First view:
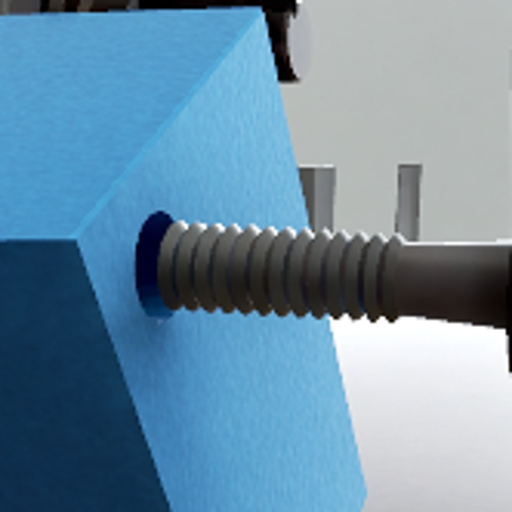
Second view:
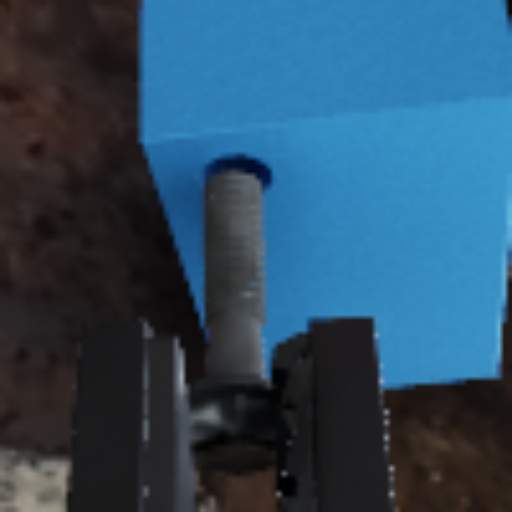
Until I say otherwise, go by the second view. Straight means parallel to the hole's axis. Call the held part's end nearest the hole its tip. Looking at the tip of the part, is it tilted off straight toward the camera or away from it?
Toward

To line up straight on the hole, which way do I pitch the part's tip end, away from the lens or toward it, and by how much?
Away from the lens, 3.5°
